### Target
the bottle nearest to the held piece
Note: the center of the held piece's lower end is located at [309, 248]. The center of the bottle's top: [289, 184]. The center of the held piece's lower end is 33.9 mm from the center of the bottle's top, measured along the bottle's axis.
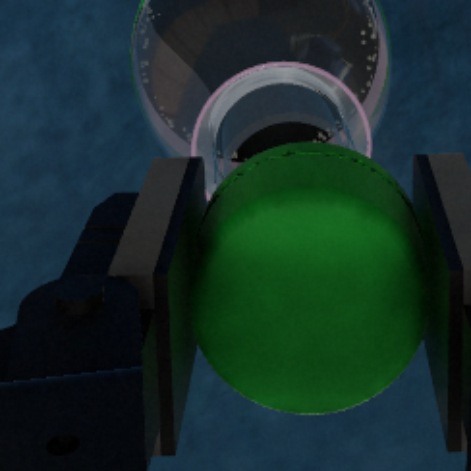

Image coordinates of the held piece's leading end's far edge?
[332, 350]
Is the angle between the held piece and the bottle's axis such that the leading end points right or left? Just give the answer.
Right
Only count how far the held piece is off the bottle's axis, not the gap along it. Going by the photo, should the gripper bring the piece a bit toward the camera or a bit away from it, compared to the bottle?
A bit away from the camera, 4.0 mm.
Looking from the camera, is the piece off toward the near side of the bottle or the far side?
Near side
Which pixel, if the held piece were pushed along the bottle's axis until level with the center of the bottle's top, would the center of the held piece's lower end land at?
[289, 161]
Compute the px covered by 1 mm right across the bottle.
6.0
